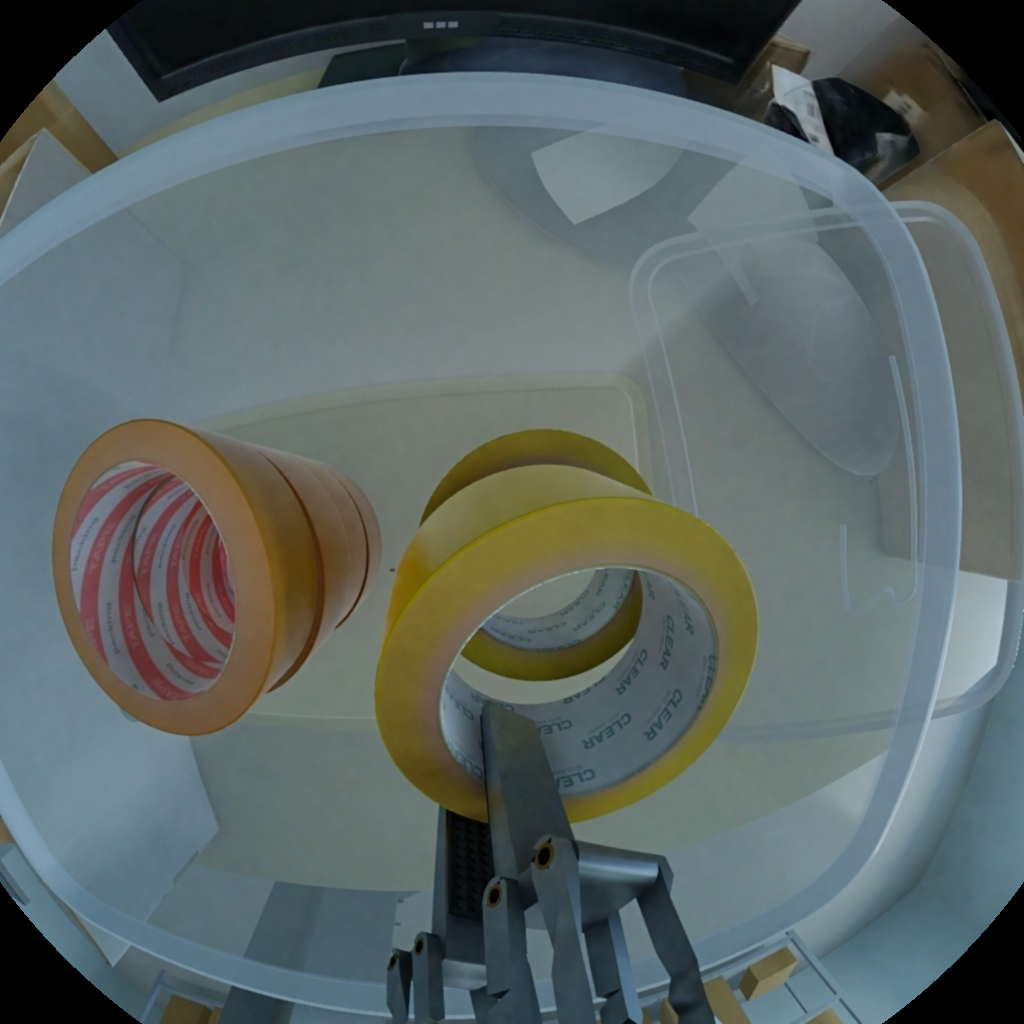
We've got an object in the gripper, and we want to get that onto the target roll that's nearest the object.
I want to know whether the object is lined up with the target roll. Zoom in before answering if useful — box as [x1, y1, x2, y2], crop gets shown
[210, 300, 830, 920]
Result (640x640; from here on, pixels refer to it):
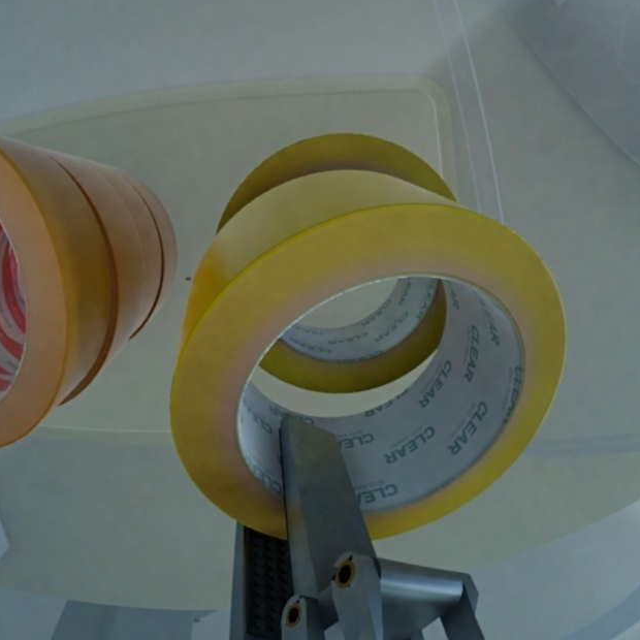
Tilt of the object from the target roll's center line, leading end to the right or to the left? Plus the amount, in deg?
left, 4°
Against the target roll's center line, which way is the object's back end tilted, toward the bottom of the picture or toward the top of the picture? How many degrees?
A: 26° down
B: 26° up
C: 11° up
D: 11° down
D
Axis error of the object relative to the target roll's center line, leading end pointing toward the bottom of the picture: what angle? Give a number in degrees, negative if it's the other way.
-11
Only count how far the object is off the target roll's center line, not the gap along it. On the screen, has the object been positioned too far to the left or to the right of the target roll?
It has been positioned too far to the left.
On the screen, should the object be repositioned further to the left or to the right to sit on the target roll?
It should be repositioned further to the right.
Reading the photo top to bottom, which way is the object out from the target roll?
Toward the bottom
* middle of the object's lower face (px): [342, 322]
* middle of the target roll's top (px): [348, 268]
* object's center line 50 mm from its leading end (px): [381, 396]
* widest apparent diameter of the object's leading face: 297 px
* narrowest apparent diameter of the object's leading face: 260 px
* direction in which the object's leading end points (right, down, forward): [-0.17, -0.23, 0.96]
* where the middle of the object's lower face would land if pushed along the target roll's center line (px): [334, 310]
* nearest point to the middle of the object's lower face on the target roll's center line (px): [358, 276]
